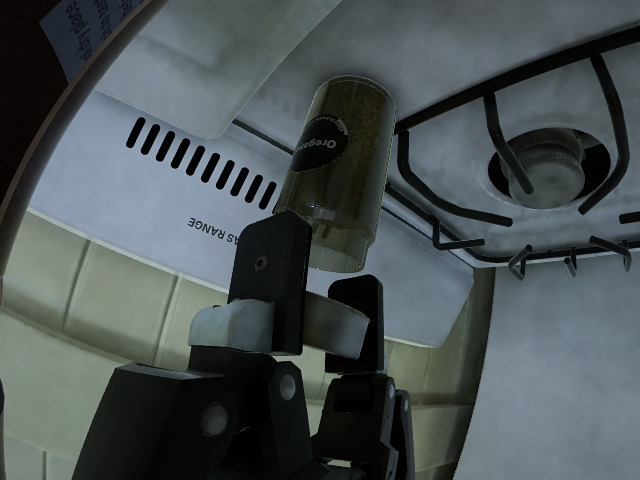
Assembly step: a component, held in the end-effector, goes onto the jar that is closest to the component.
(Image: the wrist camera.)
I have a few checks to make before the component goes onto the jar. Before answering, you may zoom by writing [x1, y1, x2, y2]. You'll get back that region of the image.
[150, 180, 380, 410]
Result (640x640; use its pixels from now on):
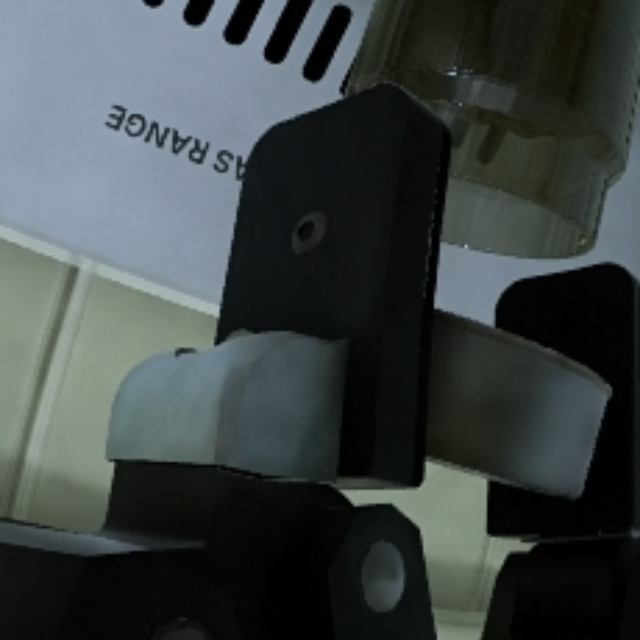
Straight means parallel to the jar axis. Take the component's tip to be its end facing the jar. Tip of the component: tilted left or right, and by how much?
Right by 3°
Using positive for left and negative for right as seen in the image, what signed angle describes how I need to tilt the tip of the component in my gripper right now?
3°
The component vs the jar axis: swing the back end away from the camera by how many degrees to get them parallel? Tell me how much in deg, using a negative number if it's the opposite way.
3
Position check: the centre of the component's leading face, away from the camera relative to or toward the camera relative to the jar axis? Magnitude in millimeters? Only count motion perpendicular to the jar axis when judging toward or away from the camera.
Toward, 21 mm
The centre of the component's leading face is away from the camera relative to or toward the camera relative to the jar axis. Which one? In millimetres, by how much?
Toward, 21 mm
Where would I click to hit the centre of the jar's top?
(462, 217)
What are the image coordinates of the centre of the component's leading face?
(427, 341)
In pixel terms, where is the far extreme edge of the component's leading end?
(421, 363)
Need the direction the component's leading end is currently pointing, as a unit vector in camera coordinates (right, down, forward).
[0.28, -0.89, 0.35]
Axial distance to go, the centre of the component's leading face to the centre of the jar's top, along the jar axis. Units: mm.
21 mm
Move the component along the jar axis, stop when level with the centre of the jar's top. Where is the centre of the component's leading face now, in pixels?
(469, 178)
